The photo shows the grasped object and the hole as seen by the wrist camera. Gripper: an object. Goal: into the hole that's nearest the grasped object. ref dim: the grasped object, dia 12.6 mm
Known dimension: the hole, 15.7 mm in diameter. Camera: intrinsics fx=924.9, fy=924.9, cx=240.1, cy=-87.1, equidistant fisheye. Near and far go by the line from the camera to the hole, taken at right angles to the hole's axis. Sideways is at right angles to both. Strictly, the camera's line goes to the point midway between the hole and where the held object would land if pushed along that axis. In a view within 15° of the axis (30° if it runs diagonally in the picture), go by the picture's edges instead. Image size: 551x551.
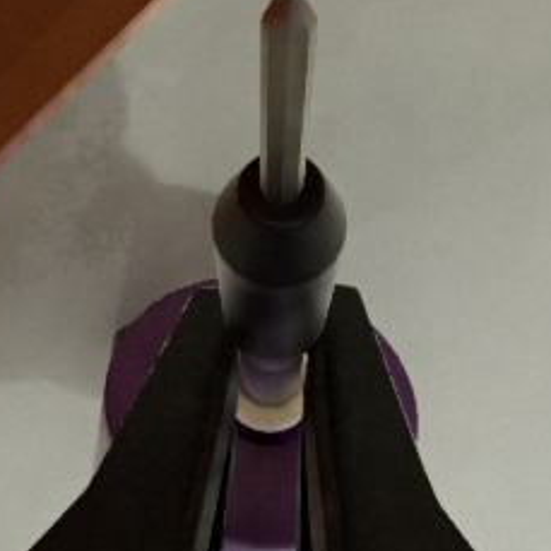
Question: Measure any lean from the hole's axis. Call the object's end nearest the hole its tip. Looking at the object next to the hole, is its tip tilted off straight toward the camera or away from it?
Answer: Its tip is tilted off away from the camera.
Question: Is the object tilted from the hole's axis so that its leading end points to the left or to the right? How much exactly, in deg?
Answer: 3 degrees right
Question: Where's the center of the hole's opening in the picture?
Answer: x=266, y=400
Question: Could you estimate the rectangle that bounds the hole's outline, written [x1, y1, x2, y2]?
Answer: [214, 357, 317, 445]
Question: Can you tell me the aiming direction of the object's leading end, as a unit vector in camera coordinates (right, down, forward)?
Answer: [0.02, 0.61, 0.79]
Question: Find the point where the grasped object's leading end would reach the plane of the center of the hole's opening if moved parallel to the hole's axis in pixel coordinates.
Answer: x=265, y=400
